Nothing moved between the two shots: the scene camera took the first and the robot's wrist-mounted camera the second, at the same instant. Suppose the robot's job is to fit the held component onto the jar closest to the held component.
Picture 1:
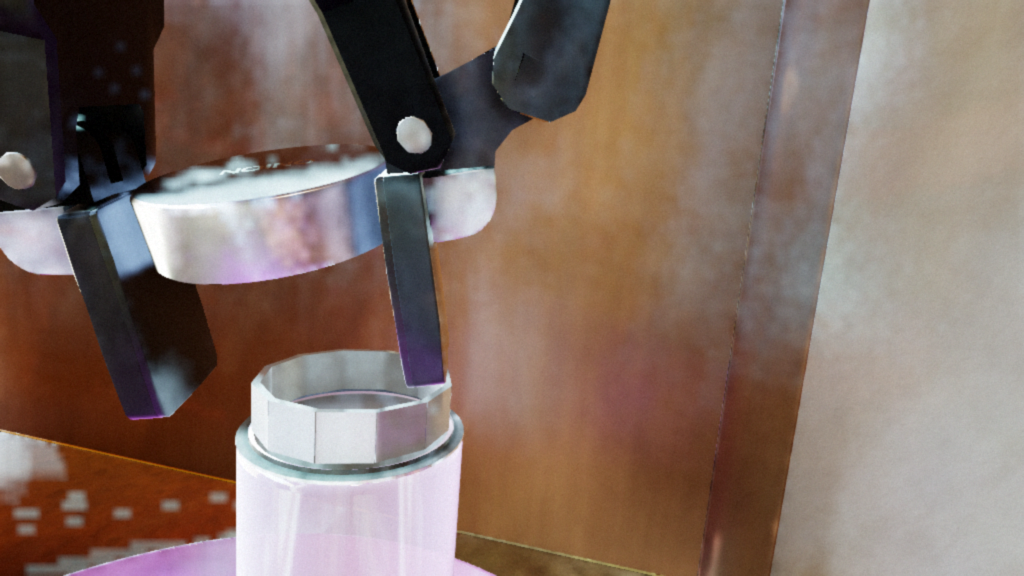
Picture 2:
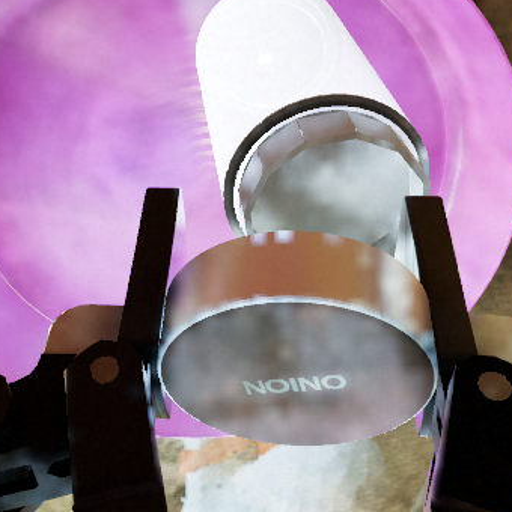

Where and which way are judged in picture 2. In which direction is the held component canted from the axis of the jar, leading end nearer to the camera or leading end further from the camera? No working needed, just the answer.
nearer

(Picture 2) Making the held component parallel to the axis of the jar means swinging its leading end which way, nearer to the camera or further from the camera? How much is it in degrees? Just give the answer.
further, 12 deg

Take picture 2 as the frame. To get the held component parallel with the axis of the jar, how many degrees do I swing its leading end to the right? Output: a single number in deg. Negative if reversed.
-14

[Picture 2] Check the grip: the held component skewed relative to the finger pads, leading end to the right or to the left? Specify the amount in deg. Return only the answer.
0 deg
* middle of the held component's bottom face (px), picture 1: (287, 235)
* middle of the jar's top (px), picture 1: (356, 375)
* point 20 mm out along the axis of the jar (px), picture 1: (359, 275)
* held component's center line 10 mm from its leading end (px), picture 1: (273, 182)
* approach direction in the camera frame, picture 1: [-0.08, 0.98, 0.17]
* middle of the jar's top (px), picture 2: (337, 217)
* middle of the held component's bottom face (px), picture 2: (294, 314)
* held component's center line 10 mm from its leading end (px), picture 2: (294, 368)
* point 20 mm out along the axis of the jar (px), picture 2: (364, 281)
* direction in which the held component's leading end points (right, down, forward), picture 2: [0.09, -0.69, 0.72]
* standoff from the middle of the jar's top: 26.7 mm
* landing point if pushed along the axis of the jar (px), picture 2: (269, 225)
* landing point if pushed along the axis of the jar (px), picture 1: (285, 372)

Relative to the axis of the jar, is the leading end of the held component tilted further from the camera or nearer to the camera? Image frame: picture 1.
further

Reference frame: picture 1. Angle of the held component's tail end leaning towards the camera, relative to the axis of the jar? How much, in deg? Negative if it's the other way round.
12
